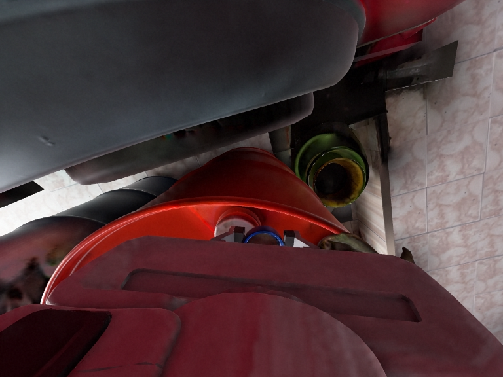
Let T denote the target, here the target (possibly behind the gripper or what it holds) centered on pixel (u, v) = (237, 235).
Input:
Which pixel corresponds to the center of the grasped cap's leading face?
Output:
(262, 242)

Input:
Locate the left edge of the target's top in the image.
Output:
(214, 235)

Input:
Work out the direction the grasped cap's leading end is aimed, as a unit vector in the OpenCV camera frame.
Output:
[0.01, -0.30, 0.96]

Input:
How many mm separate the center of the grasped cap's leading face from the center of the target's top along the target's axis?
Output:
20.1 mm

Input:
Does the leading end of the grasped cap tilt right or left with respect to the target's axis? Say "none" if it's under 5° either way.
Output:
none

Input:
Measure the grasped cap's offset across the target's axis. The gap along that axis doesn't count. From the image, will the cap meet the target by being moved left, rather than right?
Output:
Yes

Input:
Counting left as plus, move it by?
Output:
27.9 mm

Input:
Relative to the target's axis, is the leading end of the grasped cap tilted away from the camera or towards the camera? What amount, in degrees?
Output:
0°

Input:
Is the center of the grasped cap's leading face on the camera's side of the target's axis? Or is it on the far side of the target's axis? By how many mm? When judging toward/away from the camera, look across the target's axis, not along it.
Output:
Camera's side, 6.6 mm

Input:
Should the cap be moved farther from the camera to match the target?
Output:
Yes
